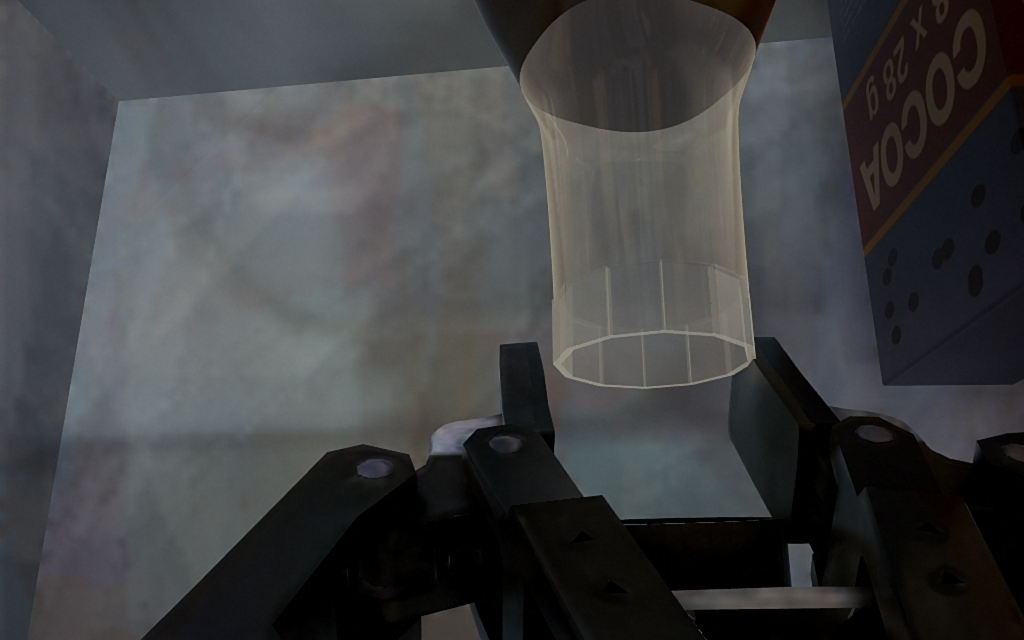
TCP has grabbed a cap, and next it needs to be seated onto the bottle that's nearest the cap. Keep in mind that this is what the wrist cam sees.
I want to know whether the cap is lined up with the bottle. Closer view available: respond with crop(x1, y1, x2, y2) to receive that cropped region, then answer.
crop(480, 230, 850, 600)
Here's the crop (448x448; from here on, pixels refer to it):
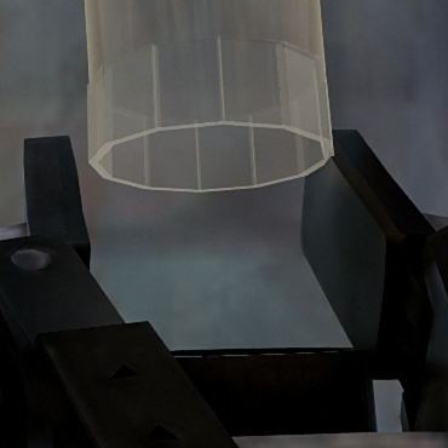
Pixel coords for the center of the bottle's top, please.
(210, 160)
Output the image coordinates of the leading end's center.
(217, 351)
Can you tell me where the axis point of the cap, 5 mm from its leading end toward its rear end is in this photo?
(219, 387)
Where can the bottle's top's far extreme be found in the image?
(211, 191)
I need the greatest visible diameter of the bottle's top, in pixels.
246
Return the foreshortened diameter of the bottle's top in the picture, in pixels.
68
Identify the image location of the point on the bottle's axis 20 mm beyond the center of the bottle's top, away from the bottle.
(217, 298)
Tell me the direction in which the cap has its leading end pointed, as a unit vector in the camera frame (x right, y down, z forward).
[-0.03, -0.98, 0.20]
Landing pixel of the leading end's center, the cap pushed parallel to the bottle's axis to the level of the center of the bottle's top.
(207, 165)
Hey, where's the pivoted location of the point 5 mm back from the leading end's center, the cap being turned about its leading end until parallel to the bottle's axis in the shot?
(219, 387)
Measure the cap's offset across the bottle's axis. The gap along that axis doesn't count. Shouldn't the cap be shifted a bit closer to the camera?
Yes
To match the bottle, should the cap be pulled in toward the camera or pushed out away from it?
Pulled in
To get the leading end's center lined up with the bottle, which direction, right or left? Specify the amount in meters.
0.0005 m right
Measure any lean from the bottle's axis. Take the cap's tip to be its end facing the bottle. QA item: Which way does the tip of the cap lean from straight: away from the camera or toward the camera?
The tip leans 8° toward the camera.
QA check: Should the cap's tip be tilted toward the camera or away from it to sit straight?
The tip should be tilted 8° away from the camera.
